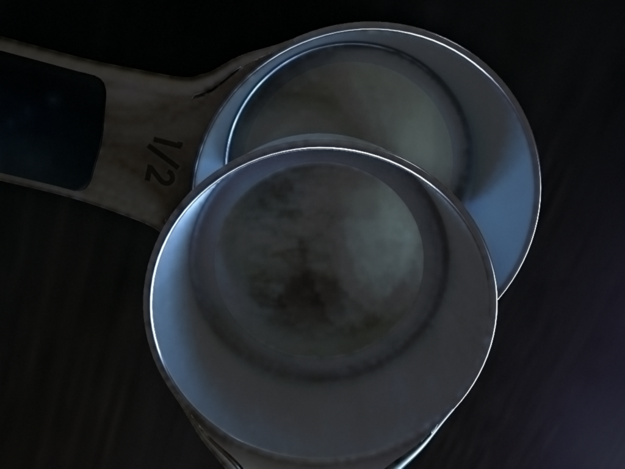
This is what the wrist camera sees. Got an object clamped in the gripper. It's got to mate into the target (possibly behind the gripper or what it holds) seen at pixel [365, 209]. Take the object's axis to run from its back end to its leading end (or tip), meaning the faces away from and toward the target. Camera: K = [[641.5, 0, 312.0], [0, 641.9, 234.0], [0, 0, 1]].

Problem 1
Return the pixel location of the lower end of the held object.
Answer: (319, 263)
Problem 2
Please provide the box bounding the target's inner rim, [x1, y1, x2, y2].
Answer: [193, 30, 533, 359]
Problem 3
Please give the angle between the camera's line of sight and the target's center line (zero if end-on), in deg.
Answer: 19
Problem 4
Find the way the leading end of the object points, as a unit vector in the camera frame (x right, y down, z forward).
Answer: [0.00, -0.30, 0.95]
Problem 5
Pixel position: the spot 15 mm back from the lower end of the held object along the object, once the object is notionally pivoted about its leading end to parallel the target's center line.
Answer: (324, 294)
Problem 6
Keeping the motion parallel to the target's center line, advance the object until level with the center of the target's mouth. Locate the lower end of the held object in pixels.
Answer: (318, 258)
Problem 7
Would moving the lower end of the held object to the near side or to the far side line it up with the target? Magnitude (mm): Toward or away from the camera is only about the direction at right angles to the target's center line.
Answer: 7 mm to the near side
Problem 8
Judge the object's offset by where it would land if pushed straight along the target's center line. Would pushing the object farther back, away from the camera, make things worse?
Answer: Yes
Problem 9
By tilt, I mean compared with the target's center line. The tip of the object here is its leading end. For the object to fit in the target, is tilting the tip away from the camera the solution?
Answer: No
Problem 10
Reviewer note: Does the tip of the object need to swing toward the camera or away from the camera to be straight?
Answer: The tip needs to swing 3° toward the camera.
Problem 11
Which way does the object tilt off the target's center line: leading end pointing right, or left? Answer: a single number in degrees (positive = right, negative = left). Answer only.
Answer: 2
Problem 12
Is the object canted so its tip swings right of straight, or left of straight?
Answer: Right
